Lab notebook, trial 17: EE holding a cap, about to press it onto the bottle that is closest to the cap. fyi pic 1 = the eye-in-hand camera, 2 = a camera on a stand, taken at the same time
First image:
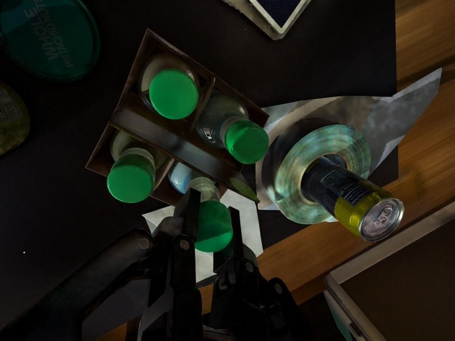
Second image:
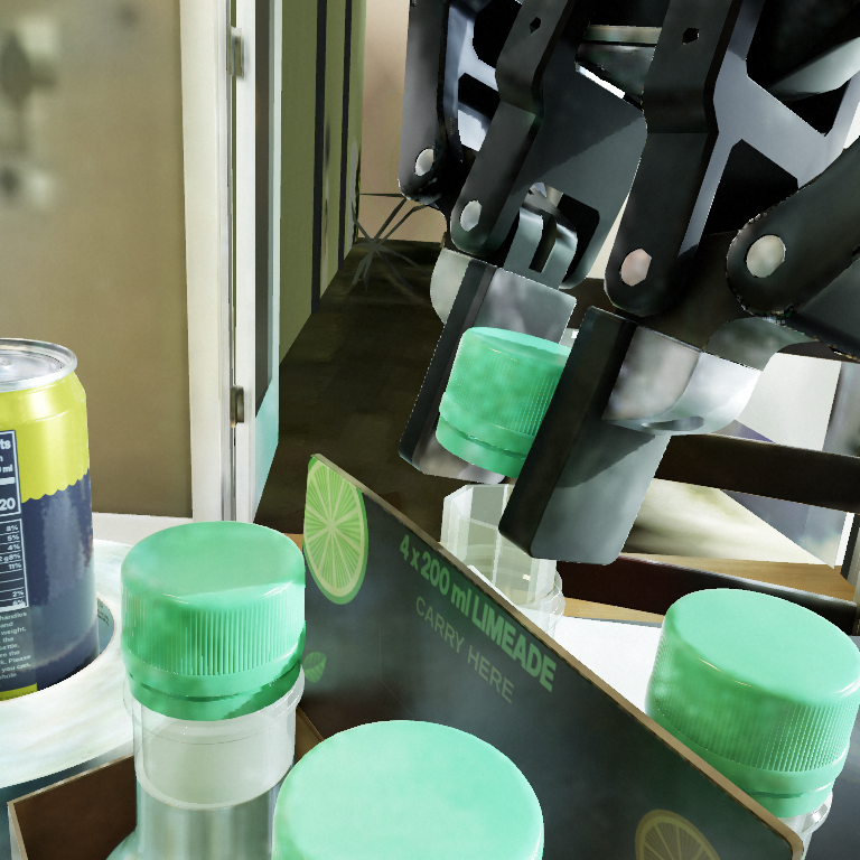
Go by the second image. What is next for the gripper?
Tilt the cap's rear end 10° left and 4° closer to the camera, pivoting on its leading end. Move the cap 4.1 mm farther from the camera. Then guide it straight on.
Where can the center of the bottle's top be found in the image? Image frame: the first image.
(207, 211)
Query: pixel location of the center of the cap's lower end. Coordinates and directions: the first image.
(209, 216)
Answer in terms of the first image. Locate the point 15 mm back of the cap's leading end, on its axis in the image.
(210, 233)
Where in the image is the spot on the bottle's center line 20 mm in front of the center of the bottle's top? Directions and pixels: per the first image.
(214, 229)
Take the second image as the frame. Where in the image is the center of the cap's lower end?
(507, 453)
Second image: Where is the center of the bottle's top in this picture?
(503, 505)
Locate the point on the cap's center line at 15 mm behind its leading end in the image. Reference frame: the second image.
(533, 368)
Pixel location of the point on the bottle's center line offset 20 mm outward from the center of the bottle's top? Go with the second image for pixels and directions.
(515, 397)
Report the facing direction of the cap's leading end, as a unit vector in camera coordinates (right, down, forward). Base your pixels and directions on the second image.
[-0.26, 0.93, 0.27]
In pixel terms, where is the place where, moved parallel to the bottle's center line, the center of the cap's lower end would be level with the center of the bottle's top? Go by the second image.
(500, 515)
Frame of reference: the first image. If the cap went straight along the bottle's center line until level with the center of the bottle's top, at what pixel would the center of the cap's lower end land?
(206, 206)
